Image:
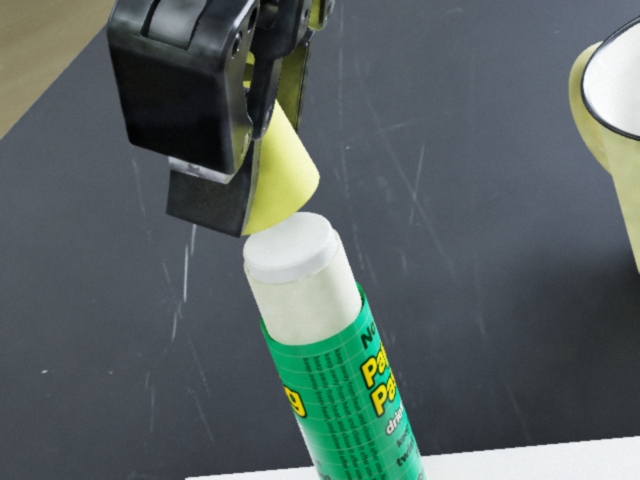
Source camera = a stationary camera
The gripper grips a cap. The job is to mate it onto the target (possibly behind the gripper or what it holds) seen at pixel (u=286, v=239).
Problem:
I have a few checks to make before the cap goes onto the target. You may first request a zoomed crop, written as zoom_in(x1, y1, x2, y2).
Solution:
zoom_in(190, 130, 370, 310)
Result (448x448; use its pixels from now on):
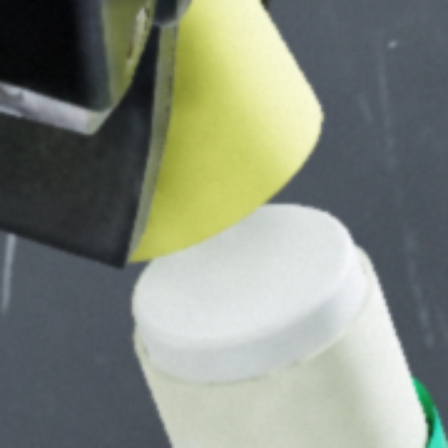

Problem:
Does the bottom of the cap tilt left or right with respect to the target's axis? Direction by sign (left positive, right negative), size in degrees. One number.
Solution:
-9.5

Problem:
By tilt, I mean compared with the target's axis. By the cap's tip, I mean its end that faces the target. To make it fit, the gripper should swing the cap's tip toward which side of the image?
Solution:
Left

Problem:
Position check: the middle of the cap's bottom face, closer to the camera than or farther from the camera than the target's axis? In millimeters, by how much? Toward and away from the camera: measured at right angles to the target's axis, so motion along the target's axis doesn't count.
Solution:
Farther, 10.6 mm

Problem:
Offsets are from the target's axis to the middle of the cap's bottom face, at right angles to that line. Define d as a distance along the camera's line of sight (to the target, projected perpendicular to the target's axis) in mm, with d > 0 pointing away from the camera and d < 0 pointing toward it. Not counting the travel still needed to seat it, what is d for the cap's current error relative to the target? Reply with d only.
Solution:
10.6

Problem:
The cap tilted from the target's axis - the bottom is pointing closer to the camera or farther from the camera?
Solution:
Closer

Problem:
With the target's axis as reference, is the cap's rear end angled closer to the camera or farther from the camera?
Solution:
Farther
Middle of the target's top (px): (240, 271)
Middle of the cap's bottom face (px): (196, 172)
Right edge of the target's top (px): (350, 231)
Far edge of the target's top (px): (218, 212)
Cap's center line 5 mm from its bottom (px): (175, 136)
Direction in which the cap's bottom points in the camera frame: [0.44, 0.76, 0.48]
